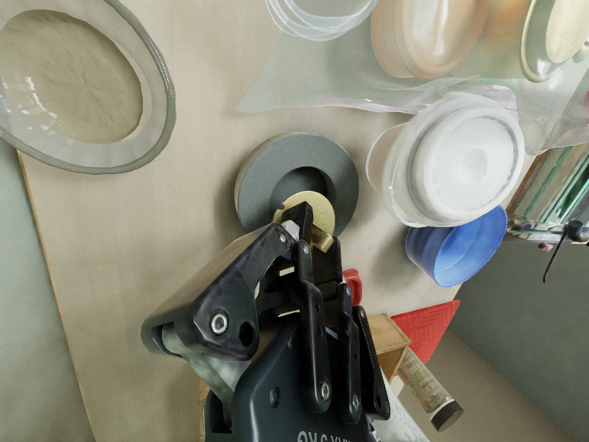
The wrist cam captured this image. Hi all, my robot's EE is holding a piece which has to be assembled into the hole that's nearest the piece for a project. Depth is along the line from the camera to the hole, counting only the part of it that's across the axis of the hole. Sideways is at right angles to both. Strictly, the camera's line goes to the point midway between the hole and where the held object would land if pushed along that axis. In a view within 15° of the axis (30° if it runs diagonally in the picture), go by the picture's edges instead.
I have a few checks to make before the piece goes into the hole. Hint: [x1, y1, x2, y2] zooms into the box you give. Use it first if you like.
[200, 130, 360, 290]
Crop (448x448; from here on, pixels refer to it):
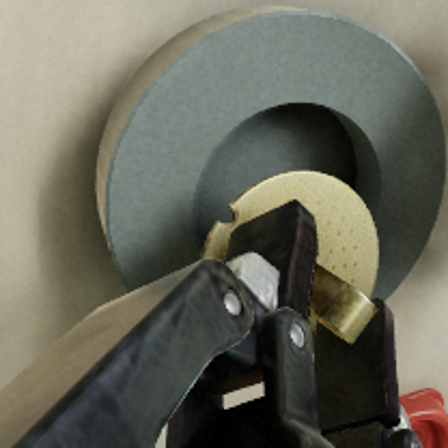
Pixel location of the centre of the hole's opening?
(291, 205)
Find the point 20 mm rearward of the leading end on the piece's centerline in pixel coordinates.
(332, 297)
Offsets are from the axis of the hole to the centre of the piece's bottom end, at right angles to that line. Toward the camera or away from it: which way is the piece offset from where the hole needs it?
Away
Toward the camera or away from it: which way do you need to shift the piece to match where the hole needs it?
Toward
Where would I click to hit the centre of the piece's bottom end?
(290, 275)
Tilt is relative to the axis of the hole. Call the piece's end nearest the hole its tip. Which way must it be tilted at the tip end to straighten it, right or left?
right
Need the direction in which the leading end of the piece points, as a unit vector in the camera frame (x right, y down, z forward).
[-0.49, -0.24, 0.84]
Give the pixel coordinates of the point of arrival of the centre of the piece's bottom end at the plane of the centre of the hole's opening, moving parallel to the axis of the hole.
(268, 250)
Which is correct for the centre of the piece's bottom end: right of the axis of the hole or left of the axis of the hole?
Left
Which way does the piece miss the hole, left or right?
left
